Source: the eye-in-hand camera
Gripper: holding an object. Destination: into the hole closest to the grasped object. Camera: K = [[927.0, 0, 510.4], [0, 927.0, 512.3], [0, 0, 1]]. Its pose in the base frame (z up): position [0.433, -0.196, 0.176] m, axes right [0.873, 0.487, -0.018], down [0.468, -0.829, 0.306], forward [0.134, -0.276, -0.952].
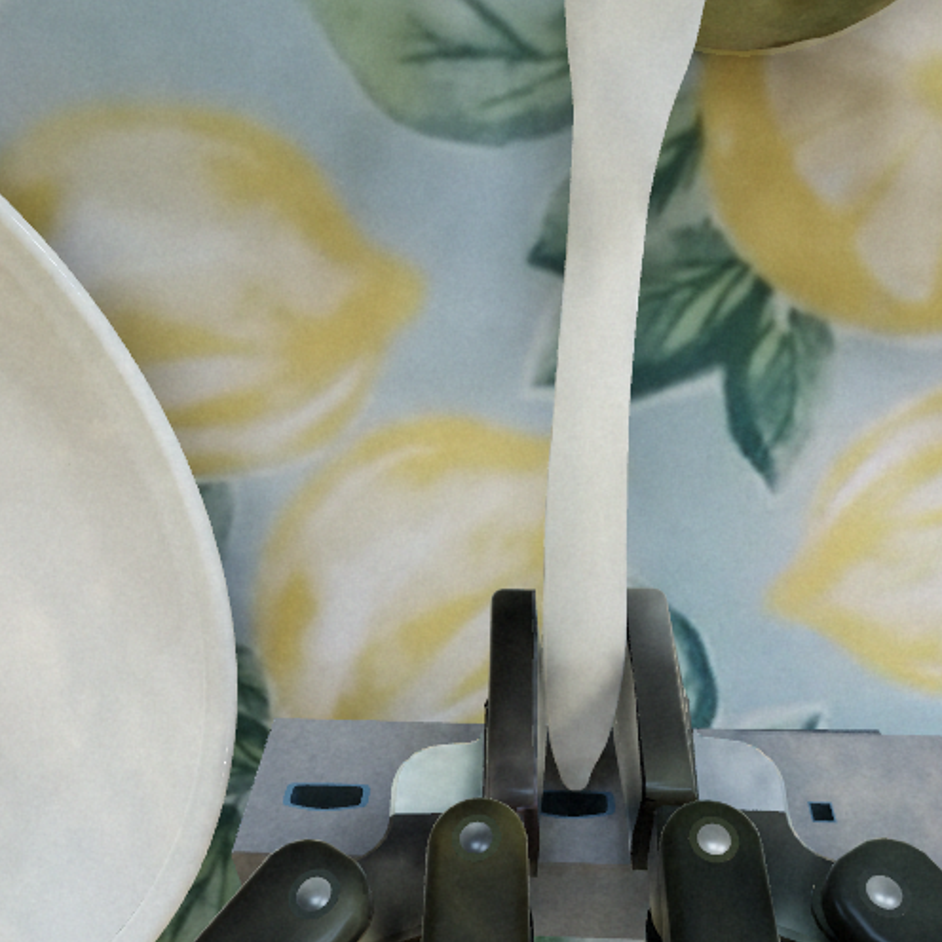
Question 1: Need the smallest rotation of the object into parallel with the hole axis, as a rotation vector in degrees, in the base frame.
[5, 2, 1]
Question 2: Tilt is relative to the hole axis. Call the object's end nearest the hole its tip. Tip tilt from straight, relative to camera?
5.2° toward the camera.
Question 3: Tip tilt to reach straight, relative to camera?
5.2° away from the camera.
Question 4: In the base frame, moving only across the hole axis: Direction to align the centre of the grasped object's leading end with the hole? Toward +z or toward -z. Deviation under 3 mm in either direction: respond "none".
none
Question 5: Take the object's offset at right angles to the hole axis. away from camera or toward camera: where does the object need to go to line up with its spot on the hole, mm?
toward camera, 2.5 mm
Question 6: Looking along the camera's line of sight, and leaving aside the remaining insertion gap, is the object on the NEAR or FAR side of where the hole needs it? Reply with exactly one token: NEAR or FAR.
FAR
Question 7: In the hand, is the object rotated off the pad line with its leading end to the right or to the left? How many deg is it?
left, 1.3 degrees
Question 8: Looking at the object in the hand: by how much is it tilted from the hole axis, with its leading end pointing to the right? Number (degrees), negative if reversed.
-0.8
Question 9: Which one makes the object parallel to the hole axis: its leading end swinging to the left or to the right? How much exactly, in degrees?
right, 0.8 degrees
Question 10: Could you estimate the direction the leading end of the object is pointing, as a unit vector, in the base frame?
[0.46, -0.85, -0.25]
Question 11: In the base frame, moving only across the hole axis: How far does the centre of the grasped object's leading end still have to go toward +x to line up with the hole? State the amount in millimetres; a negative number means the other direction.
-0.1
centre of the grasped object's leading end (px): (574, 784)
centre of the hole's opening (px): (571, 804)
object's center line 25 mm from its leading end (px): (582, 666)
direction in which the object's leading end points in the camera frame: [-0.01, 0.85, 0.53]
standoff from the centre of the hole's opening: 1.9 mm
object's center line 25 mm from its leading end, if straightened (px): (579, 677)
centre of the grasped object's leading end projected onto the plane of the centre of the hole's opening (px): (574, 791)
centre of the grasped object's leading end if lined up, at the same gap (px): (571, 797)
